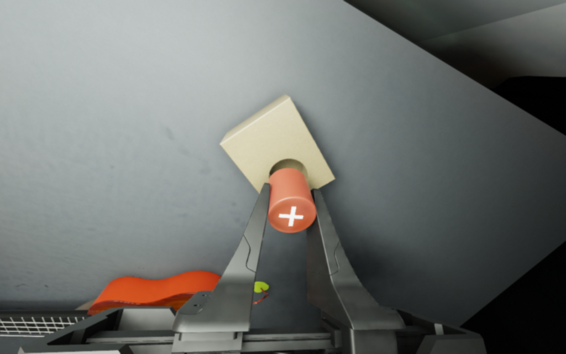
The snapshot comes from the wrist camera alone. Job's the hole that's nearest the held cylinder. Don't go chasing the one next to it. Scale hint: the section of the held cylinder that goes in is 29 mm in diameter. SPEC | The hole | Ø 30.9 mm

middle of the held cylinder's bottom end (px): (287, 184)
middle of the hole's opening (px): (288, 177)
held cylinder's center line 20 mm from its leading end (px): (291, 202)
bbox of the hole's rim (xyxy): [268, 158, 307, 193]
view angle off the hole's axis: 26°
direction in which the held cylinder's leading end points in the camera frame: [-0.10, -0.54, 0.84]
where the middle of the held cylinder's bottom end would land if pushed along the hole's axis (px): (285, 175)
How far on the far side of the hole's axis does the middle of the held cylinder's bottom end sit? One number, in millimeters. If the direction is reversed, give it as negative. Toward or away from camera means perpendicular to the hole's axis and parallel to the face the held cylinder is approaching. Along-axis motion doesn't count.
-2
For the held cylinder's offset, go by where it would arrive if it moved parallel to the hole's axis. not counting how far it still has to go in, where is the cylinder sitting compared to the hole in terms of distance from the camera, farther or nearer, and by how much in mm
nearer, 2 mm
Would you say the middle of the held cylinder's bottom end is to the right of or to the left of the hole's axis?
left
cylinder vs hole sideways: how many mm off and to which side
2 mm, left
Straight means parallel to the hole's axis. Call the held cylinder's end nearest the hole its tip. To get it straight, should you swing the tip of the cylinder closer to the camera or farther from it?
farther
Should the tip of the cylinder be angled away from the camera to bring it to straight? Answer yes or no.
yes
